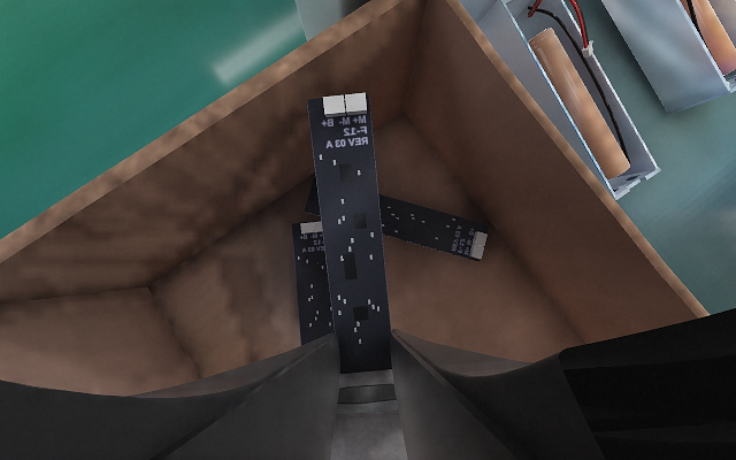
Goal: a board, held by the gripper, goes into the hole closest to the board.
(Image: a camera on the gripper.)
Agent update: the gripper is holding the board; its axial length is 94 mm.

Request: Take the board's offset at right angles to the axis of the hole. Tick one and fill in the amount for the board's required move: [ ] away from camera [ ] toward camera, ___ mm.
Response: Toward camera, 8.7 mm
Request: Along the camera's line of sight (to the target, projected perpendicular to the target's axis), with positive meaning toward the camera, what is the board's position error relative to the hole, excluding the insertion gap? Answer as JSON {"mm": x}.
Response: {"mm": -8.7}
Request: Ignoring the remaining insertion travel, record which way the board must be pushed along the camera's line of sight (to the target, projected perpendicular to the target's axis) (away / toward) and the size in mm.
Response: Toward, 8.7 mm
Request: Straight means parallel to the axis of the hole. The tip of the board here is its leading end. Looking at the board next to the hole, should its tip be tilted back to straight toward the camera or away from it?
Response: Its tip should be tilted back away from the camera.
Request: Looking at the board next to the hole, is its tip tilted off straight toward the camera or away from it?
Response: Its tip is tilted off toward the camera.
